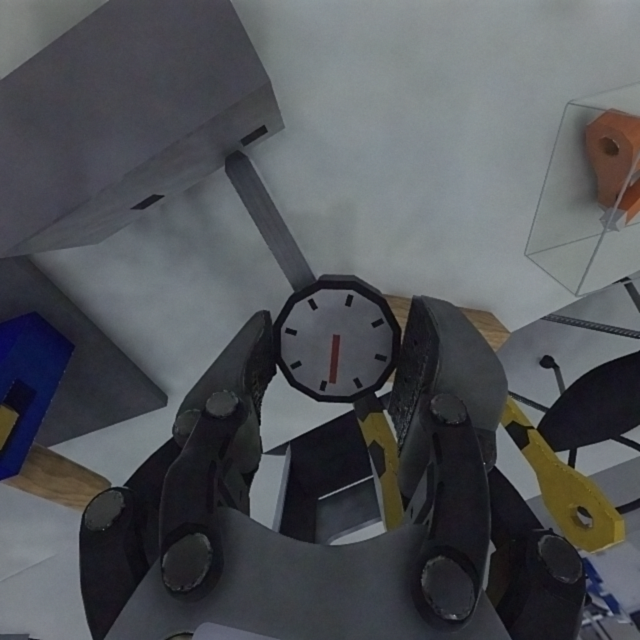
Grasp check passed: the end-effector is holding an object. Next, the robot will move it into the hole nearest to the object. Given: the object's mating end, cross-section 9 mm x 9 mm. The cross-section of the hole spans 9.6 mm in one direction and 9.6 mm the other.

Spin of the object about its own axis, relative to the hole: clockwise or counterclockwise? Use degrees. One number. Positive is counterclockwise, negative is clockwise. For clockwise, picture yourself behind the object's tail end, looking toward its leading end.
3
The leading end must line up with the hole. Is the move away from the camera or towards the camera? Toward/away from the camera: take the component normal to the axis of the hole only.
towards
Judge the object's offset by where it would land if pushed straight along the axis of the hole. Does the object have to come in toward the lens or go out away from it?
in
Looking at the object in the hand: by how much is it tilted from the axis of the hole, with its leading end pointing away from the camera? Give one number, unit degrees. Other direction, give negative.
7
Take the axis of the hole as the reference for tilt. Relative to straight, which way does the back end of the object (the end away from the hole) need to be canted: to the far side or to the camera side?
Far side
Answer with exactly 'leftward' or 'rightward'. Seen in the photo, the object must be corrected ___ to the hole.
rightward
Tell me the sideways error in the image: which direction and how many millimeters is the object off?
Left, 8.7 mm
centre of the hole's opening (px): (253, 136)
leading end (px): (233, 155)
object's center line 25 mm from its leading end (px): (271, 222)
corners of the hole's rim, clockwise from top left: (237, 141), (264, 124), (268, 131), (243, 147)
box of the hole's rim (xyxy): [237, 124, 268, 147]
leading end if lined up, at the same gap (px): (254, 137)
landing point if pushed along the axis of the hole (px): (232, 153)
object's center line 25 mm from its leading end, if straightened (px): (272, 223)
